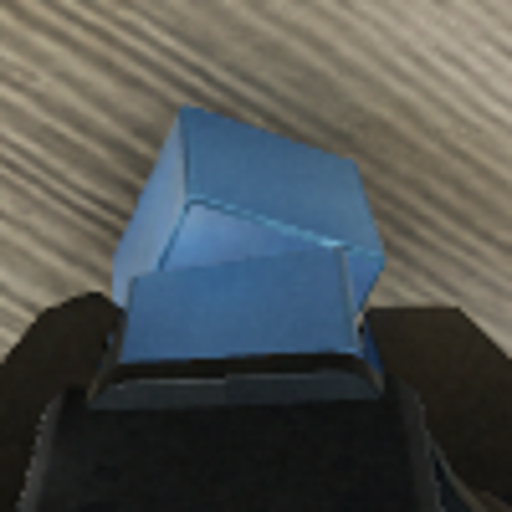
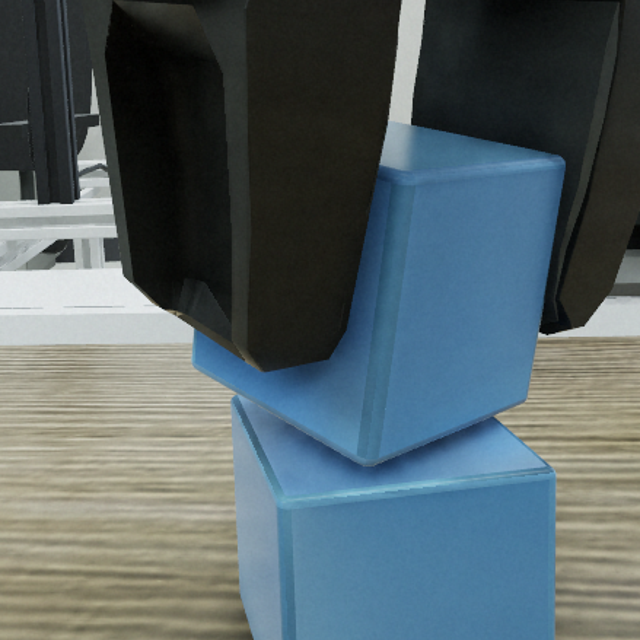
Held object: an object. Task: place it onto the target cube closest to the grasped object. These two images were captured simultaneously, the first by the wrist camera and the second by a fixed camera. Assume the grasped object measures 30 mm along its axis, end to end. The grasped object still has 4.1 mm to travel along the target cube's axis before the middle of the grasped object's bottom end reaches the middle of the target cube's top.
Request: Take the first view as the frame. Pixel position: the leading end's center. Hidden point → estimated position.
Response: [251, 350]
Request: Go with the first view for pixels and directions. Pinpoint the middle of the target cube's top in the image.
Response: [247, 316]
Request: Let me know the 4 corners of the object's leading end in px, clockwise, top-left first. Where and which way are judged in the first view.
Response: [126, 273], [344, 240], [370, 422], [165, 451]
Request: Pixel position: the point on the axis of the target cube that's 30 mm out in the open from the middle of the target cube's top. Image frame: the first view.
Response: [264, 458]
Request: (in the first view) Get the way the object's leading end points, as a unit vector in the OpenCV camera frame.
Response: [0.10, -0.27, 0.96]
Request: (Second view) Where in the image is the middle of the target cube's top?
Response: [375, 426]
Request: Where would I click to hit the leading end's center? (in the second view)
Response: [356, 386]
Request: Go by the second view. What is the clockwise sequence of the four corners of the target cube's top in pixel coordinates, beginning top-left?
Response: [227, 392], [447, 371], [564, 469], [276, 502]
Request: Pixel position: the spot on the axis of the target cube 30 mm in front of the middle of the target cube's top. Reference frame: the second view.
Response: [368, 172]
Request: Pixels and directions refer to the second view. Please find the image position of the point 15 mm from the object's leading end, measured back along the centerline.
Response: [371, 265]
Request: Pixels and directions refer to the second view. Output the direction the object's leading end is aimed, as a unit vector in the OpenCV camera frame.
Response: [-0.08, 0.97, 0.23]
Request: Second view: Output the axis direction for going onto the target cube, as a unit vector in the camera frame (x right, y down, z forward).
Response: [0.05, 0.99, 0.15]
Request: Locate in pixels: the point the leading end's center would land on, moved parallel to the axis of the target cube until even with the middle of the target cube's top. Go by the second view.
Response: [357, 419]
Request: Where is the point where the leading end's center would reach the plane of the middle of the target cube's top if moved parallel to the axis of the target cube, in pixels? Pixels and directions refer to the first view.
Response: [249, 333]
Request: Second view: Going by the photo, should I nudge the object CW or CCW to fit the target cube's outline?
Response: Nudge it 32° CW.
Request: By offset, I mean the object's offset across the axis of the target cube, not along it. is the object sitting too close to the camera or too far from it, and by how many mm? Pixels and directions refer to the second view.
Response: too far from the camera, 2.0 mm
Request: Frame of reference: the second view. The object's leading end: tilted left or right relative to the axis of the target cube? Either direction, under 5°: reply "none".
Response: Left
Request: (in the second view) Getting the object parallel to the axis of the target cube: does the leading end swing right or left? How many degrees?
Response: 8° right
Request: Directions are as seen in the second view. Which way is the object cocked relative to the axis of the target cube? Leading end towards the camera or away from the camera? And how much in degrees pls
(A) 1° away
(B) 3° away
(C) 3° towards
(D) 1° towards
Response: B
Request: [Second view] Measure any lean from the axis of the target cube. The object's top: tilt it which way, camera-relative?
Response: Away from the camera.
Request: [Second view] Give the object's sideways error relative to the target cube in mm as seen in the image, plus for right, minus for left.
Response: -2.1 mm
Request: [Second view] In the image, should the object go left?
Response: No
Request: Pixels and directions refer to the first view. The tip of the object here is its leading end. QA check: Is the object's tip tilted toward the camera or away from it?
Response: The tip is tilted 8° away from the camera.
